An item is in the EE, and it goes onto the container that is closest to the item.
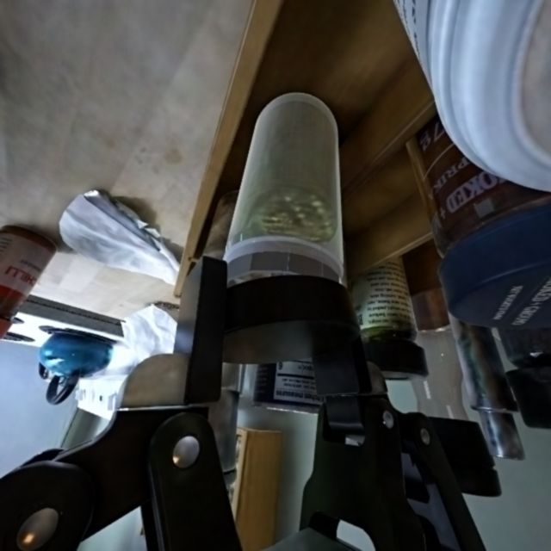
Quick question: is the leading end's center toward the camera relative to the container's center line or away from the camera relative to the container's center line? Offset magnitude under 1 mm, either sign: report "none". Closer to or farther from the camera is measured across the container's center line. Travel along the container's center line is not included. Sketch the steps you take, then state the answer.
Leading end at (277, 311), container at (279, 300)
Gap along the axis ≈ 6.0 mm
Pushed straight on, it lands at (279, 296)
Its miss has a component of 3.9 px toward the camera
Scale that way ≈ 1.09 px/mm
Offset = 3.9 / 1.09 = 3.6 mm
Answer: Toward
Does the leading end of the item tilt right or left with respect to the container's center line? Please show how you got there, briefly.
Leading end at (277, 311)
10 mm back along its center line: (280, 339)
If it were straight, that would be at (274, 340)
The difference has a component of 6.4 px right
At about 3.03 px/mm, that's 6.4 / 3.03 = 2.1 mm
Its back end leans asin(2.1 / 10) = 12° that way, so its leading end points left
Answer: Left
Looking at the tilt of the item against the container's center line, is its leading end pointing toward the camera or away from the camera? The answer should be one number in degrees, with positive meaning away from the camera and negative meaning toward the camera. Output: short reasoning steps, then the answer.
If it were straight, the item would be seen about 70° from end-on
It's seen about 68° from end-on
Its back end leans 70 - 68 = 2° toward the camera, so its leading end points away from the camera
Answer: 2
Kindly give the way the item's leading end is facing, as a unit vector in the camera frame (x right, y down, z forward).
[-0.11, -0.85, 0.51]
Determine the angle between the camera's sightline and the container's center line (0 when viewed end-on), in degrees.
67°
